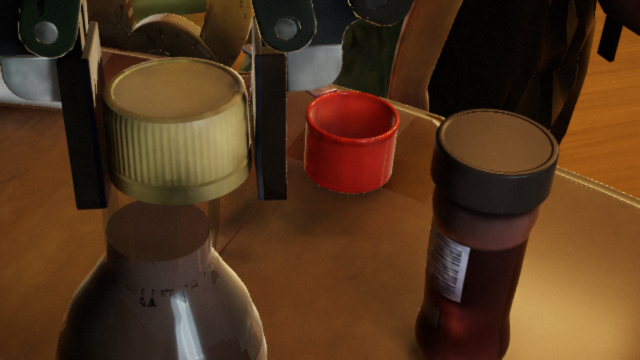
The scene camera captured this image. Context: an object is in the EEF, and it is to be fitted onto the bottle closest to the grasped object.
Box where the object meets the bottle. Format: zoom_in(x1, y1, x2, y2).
zoom_in(90, 10, 380, 300)
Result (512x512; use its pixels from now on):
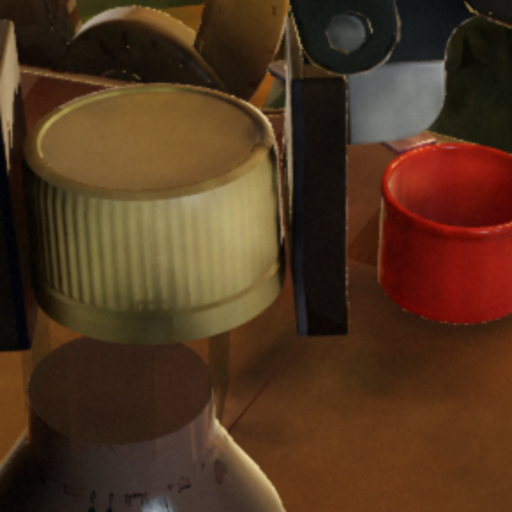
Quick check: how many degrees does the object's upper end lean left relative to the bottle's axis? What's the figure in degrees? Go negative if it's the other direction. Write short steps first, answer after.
Leading end at (159, 275)
20 mm back along its center line: (150, 139)
If it were straight, that would be at (157, 144)
The difference has a component of 7.5 px left
At about 8.03 px/mm, that's 7.5 / 8.03 = 0.9 mm
Its upper end leans asin(0.9 / 20) = 3° that way, so its leading end points right
Final answer: 3
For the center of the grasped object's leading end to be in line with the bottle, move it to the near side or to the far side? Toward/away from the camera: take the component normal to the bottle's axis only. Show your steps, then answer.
Leading end at (159, 275), bottle at (124, 298)
Gap along the axis ≈ 2.4 mm
Pushed straight on, it lands at (160, 289)
Its miss has a component of 7.7 px to the far side
Scale that way ≈ 4.43 px/mm
Offset = 7.7 / 4.43 = 1.7 mm
Final answer: Near side
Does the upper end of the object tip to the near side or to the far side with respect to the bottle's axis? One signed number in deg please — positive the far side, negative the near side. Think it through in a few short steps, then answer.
Leading end at (159, 275)
20 mm back along its center line: (150, 139)
If it were straight, that would be at (157, 144)
The difference has a component of 5.5 px to the far side
At about 4.14 px/mm, that's 5.5 / 4.14 = 1.3 mm
Its upper end leans asin(1.3 / 20) = 4° that way, so its leading end points to the near side
Final answer: 4
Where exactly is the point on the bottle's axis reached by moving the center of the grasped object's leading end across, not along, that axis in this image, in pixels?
(124, 283)
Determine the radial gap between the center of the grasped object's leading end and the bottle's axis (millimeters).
4.9
